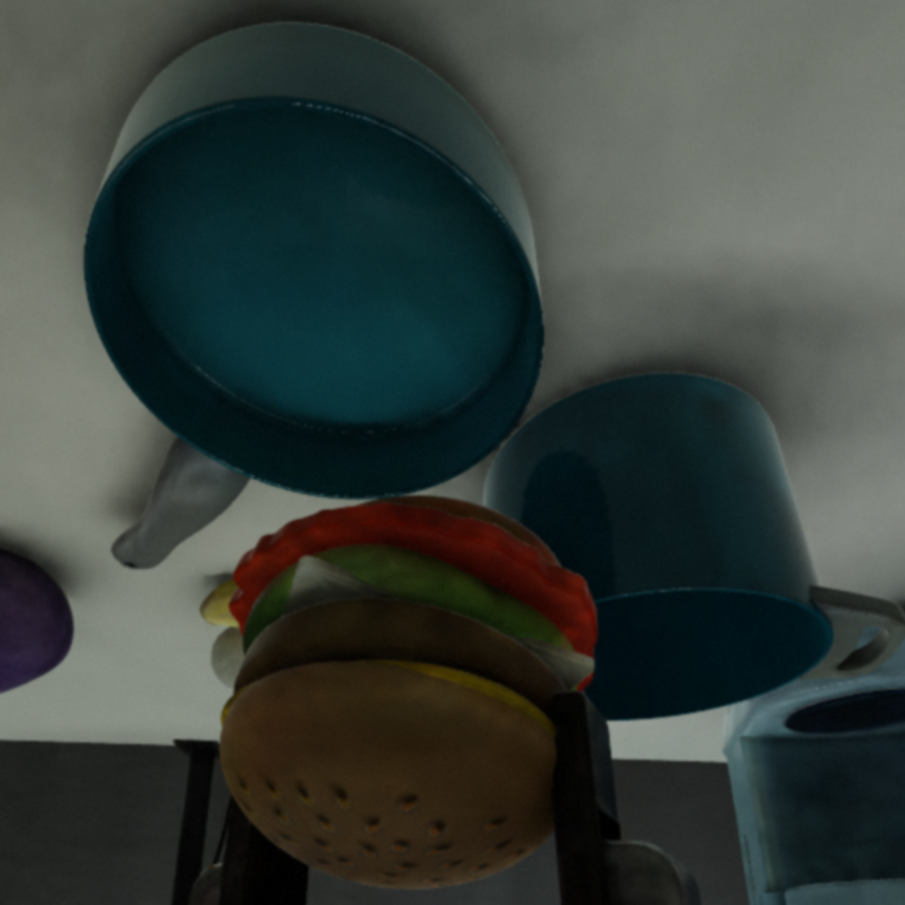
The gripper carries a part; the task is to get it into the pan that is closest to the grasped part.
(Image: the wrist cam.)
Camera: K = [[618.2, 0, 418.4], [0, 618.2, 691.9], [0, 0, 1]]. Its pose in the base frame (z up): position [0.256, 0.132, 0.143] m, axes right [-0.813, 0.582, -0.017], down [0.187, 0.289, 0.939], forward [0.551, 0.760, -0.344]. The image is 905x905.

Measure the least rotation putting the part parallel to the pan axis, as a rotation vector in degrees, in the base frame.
[-15, 1, 0]
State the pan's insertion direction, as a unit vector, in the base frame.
[0.00, 0.00, -1.00]
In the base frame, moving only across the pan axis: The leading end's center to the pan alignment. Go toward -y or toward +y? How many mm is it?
-y, 22.3 mm
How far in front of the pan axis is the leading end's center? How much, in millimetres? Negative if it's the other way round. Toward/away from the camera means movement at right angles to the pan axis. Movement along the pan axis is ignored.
-3.9
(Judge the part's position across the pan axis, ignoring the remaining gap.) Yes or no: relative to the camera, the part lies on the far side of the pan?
Yes
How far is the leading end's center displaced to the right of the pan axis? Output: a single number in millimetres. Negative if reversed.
+29.3
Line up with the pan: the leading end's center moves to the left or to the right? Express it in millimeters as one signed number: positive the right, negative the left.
-29.3
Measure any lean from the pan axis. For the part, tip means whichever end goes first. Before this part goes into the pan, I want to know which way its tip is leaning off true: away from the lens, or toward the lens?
Away from the lens
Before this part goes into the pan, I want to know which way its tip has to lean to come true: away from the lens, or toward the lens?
Toward the lens
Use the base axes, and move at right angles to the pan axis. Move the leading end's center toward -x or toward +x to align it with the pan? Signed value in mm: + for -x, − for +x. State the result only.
-19.4
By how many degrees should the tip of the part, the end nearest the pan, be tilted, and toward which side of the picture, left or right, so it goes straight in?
9.5° to the left
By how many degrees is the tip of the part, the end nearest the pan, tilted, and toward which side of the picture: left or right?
9.5° to the right
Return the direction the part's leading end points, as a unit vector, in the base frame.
[0.01, 0.26, -0.97]
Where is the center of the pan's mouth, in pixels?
[324, 361]
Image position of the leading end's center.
[431, 596]
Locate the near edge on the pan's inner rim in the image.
[311, 103]
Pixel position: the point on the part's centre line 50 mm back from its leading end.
[392, 790]
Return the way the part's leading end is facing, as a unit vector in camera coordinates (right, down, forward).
[0.16, -0.83, 0.54]
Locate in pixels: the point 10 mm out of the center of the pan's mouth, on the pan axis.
[321, 390]
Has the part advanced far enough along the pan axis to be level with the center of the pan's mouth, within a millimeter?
No
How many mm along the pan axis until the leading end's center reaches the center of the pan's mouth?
65.5 mm
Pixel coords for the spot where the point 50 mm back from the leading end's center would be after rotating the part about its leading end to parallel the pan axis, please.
[428, 809]
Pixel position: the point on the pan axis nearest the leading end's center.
[304, 580]
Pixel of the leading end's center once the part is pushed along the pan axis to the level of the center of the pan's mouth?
[433, 384]
